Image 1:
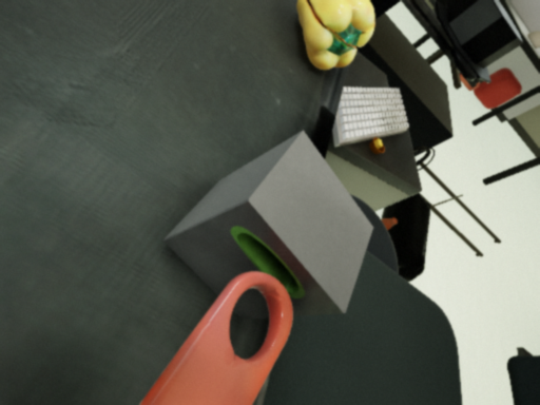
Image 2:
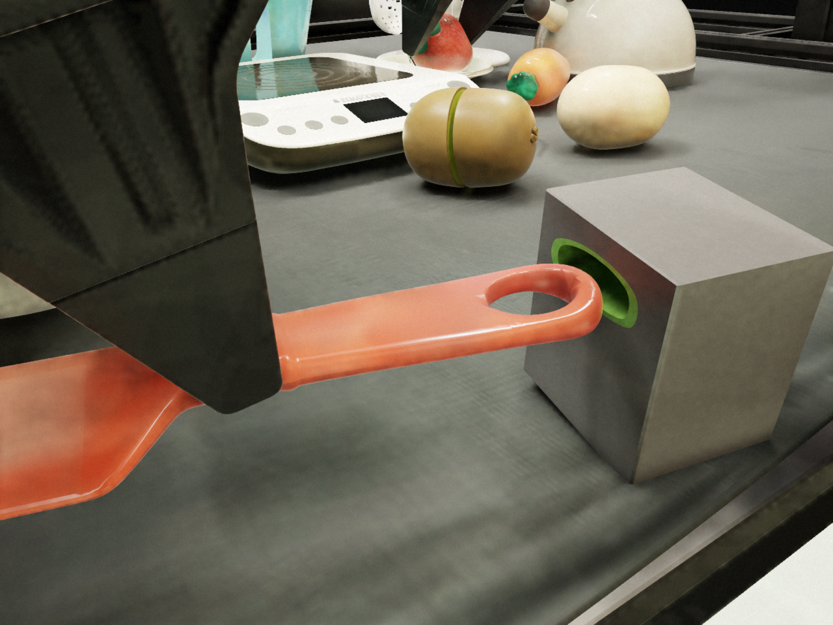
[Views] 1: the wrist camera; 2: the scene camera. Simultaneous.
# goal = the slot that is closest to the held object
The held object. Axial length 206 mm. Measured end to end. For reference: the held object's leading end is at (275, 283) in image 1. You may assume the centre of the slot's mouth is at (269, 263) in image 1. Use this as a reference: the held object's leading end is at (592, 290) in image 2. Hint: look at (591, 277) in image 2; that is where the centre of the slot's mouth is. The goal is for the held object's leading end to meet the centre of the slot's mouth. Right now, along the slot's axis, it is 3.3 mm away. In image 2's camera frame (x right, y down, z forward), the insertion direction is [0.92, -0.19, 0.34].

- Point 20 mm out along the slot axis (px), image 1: (236, 319)
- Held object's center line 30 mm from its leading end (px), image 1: (220, 379)
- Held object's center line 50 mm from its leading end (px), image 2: (362, 337)
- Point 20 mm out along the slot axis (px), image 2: (509, 295)
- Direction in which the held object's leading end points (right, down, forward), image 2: [0.93, -0.18, 0.32]
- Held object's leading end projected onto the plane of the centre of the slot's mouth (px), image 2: (605, 287)
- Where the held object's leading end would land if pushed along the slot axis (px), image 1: (280, 275)
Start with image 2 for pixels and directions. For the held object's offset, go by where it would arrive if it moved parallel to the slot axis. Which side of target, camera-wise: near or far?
Near.
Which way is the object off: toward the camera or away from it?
Toward the camera, 4 mm.
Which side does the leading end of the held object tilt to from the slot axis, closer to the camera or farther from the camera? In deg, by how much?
Closer, 1°
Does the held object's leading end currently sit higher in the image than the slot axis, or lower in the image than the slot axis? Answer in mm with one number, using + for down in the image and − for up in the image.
3
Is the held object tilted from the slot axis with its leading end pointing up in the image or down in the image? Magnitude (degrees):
Down, 1°
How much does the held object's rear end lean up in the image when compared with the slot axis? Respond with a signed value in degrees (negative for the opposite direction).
1
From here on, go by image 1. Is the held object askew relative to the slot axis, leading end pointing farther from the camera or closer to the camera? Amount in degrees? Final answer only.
0°
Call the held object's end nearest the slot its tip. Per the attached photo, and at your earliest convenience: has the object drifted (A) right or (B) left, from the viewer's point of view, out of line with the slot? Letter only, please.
A
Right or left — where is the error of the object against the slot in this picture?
Right
